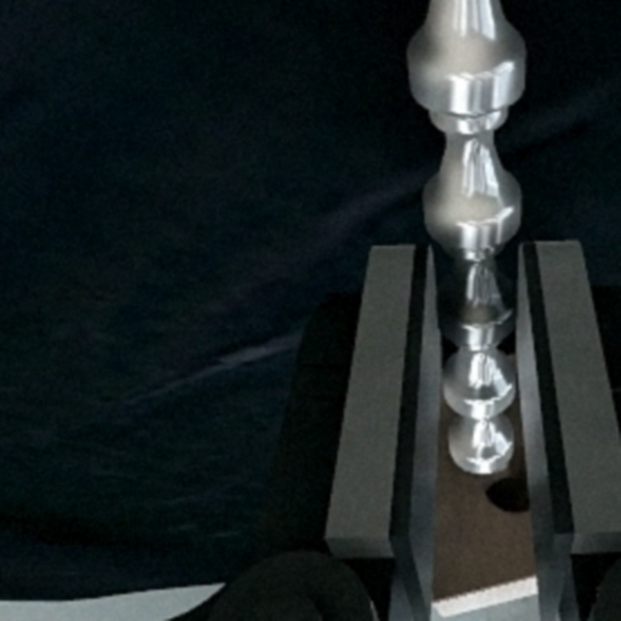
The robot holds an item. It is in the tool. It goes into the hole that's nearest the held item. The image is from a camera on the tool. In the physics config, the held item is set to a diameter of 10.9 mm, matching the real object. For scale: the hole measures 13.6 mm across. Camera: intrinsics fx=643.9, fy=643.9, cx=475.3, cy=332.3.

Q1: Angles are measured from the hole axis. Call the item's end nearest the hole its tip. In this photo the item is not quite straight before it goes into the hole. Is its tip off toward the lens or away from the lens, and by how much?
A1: Toward the lens, 13.9°

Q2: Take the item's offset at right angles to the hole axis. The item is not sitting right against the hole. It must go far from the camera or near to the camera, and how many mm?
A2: Far from the camera, by 0.7 mm.

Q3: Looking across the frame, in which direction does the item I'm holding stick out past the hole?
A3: To the left.

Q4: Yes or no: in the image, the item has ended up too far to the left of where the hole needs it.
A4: Yes

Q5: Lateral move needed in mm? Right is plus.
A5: 6.6 mm

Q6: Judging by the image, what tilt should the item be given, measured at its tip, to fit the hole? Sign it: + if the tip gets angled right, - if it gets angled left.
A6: -2.1°
